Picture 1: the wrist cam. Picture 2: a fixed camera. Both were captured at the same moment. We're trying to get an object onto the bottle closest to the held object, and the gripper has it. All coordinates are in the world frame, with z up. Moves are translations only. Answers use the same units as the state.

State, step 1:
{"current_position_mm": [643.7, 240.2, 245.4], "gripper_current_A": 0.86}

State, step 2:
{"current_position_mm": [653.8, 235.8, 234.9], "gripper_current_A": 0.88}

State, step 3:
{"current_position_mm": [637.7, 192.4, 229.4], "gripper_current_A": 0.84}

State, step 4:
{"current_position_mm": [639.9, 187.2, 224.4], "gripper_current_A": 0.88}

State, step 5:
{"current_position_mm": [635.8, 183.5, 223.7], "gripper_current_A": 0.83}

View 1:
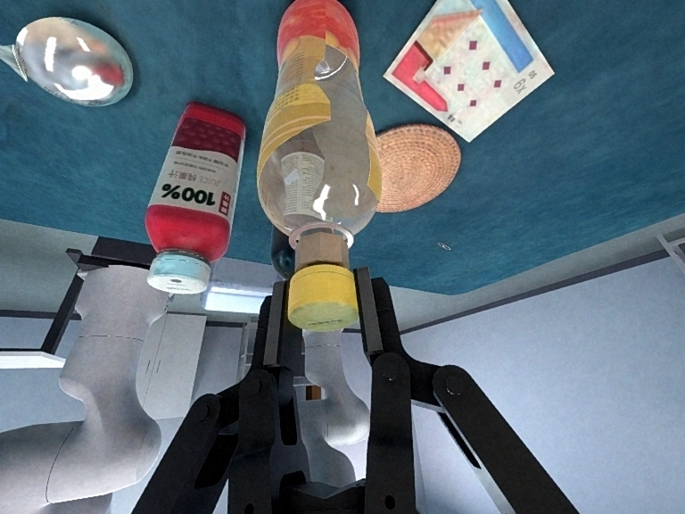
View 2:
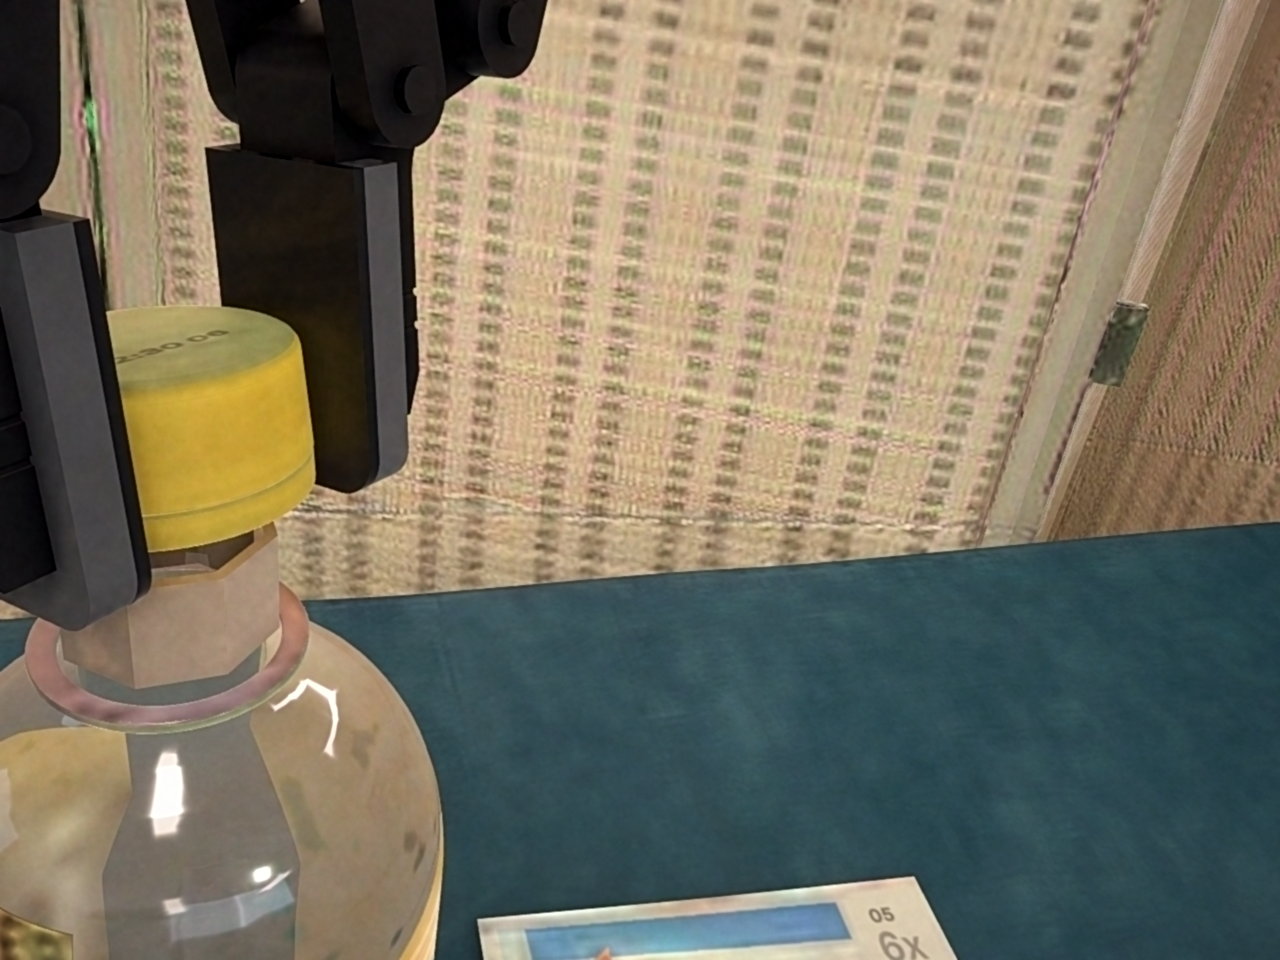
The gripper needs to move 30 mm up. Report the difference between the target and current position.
[0.0, 0.0, 30.0]
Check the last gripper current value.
0.83 A
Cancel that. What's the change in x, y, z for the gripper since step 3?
[-1.9, -8.9, -5.7]
